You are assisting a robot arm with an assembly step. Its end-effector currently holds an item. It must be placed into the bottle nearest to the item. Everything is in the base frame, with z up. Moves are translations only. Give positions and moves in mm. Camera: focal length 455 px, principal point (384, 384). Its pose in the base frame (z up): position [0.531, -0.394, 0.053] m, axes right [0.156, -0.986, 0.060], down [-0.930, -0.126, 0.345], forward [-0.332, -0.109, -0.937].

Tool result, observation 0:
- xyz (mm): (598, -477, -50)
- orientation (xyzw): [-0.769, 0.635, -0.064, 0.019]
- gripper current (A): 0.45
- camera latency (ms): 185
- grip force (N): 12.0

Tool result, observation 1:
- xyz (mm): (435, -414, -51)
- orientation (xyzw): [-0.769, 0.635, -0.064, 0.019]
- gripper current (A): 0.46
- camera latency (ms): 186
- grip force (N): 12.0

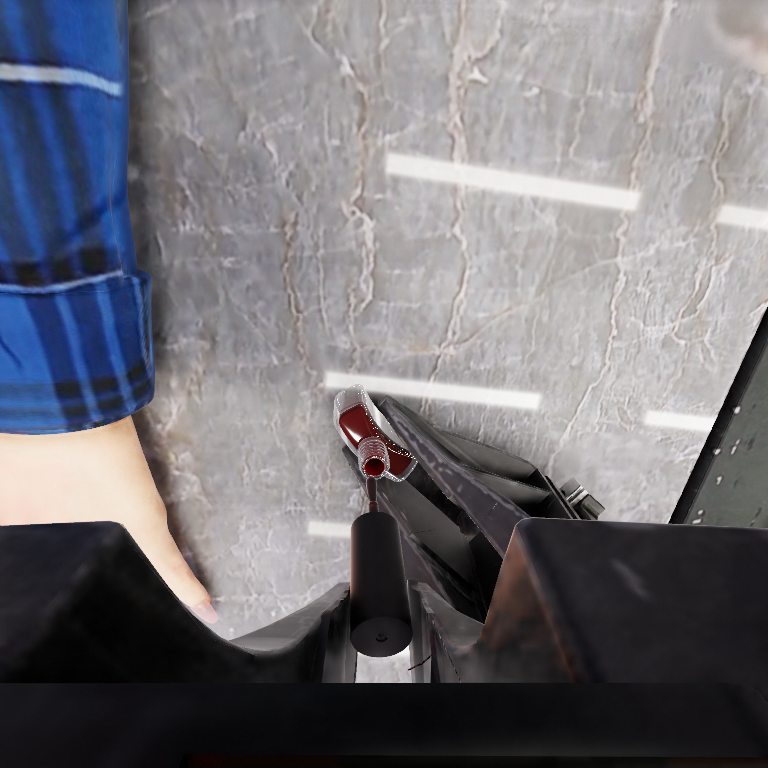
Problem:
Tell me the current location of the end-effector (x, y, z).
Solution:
(435, -414, -51)
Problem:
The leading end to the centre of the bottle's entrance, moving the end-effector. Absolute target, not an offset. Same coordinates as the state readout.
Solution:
(435, -416, -60)
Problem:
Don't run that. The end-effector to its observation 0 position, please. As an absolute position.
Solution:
(598, -477, -50)
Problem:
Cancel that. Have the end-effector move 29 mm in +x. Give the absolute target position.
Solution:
(464, -414, -51)
